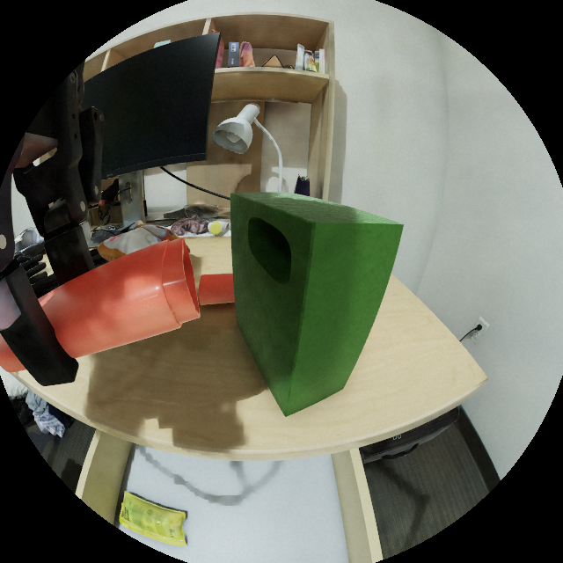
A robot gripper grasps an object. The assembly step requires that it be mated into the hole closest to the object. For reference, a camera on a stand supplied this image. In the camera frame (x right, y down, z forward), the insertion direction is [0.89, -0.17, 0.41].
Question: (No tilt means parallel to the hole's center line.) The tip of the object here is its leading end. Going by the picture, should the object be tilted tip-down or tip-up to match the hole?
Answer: tip-down

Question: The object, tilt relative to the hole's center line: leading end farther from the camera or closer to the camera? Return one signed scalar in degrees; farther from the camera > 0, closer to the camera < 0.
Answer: -5

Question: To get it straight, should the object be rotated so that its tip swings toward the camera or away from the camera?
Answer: Away from the camera

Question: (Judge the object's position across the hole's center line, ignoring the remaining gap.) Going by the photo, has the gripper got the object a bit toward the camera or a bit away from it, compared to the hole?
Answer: A bit toward the camera, 5 mm.

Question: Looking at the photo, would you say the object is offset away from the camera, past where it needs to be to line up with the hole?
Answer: No
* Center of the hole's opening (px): (264, 246)
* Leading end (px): (189, 270)
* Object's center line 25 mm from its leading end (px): (126, 292)
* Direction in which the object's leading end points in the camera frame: [0.90, -0.30, 0.32]
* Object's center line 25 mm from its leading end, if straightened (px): (122, 283)
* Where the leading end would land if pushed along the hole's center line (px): (271, 257)
